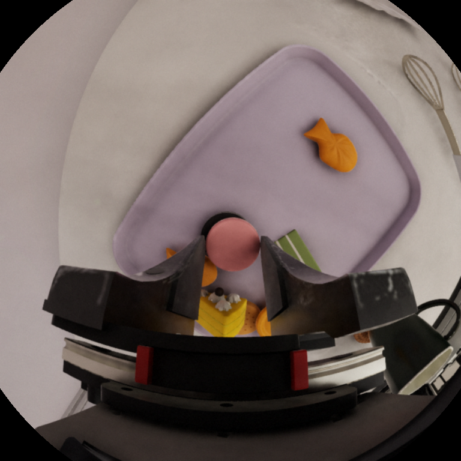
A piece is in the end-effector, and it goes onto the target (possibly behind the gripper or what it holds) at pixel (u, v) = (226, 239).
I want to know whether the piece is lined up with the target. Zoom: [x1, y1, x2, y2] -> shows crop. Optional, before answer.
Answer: [190, 180, 320, 310]
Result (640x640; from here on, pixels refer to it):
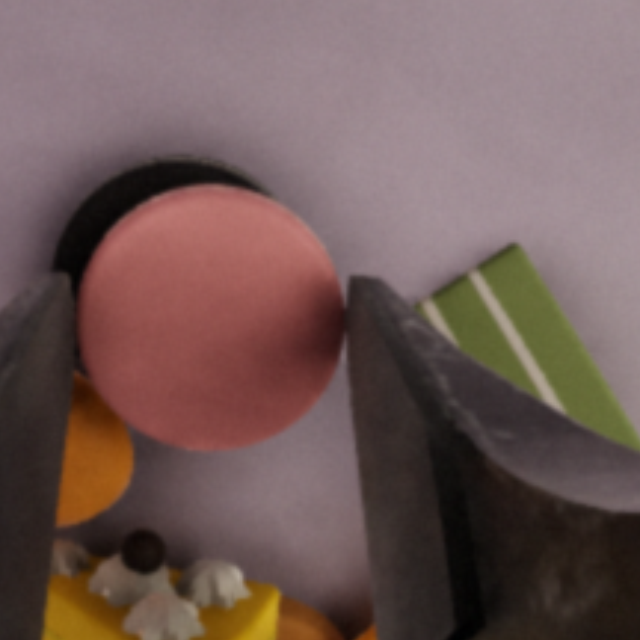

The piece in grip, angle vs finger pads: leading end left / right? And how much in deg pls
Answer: Right, 1°

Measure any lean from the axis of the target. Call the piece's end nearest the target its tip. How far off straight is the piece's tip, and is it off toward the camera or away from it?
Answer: 4°, away from the camera

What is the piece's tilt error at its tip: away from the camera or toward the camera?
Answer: The tip is off by 4° away from the camera.
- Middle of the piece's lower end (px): (211, 310)
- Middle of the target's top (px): (177, 294)
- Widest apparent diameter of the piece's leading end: 254 px
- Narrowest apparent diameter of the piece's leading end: 244 px
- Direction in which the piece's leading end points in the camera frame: [0.03, -0.20, 0.98]
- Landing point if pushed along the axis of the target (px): (212, 301)
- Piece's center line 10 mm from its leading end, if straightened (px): (208, 330)
